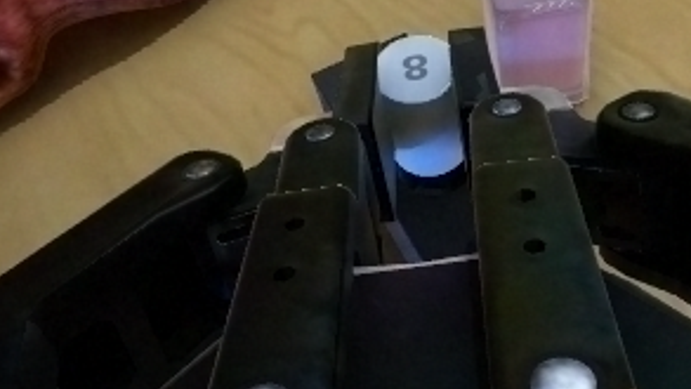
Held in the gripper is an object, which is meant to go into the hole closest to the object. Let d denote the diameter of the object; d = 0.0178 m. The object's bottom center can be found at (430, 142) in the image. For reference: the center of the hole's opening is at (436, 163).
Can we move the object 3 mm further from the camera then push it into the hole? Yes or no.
No. Swing the object's back end 9° further from the camera, pivoting on its bottom. Then make that move, and guide it straight in.
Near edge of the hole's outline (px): (442, 194)
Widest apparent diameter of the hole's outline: 79 px
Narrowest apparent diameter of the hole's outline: 60 px
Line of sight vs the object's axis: 33°

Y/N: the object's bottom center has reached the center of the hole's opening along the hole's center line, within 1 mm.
No
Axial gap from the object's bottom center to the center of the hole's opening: 12 mm
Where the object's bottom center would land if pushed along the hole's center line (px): (437, 174)
